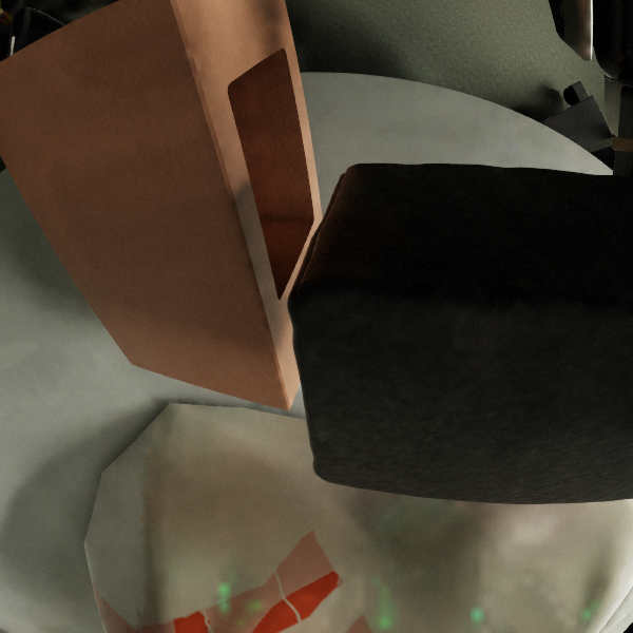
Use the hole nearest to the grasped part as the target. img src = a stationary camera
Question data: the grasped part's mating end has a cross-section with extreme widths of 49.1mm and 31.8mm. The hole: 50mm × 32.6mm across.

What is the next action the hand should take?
Tilt the grasped part's tail end 3° down in the image, pivoting on its leading end. Twist it 6° counterclockwise, as seen from its tail end. Move the grasped part 30 mm up in the image and 17 mm away from the camera. Then push it straight in.
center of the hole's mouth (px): (284, 171)
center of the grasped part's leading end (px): (328, 337)
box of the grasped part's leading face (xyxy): [275, 168, 349, 477]
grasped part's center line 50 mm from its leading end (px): (609, 357)
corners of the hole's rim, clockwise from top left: (225, 85), (284, 45), (314, 220), (279, 303)
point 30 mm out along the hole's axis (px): (422, 176)
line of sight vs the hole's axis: 70°
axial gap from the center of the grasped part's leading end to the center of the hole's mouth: 17 mm
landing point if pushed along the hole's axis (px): (238, 321)
